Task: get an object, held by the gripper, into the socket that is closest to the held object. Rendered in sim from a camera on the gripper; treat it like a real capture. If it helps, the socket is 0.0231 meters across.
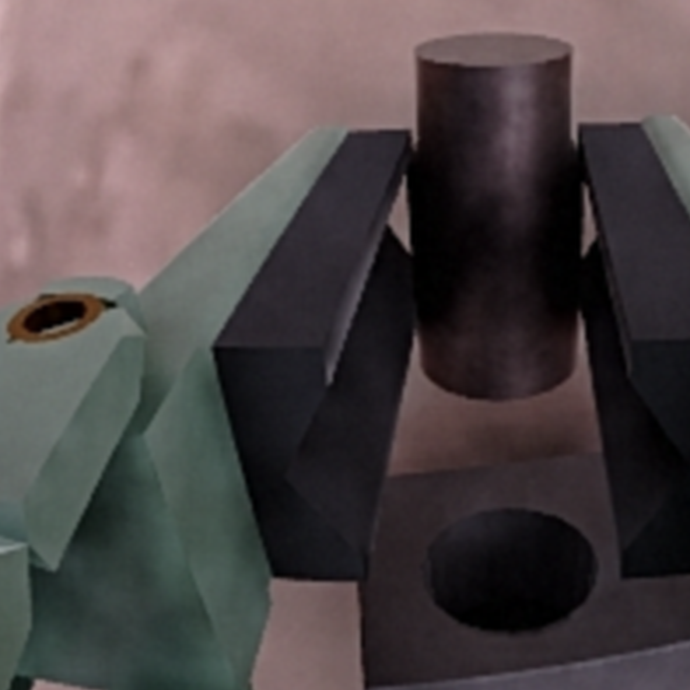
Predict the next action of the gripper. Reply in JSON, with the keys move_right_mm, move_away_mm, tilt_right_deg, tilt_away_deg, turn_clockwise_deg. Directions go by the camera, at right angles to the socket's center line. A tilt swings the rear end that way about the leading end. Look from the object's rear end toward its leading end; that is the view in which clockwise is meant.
{"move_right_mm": 0.3, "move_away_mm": -9.7, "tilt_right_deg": 0, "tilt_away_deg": 1, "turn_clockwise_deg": 0}

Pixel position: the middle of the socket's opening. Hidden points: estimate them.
[509, 565]

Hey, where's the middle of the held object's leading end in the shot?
[499, 354]

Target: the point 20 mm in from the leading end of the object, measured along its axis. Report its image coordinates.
[495, 204]

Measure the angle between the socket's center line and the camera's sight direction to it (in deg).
43.8

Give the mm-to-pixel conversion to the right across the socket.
7.6

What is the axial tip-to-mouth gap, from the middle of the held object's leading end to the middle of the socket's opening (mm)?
27.5

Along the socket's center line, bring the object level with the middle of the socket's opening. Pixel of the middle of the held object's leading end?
[505, 517]

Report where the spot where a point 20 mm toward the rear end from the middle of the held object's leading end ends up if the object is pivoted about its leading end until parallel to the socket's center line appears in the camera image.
[494, 203]
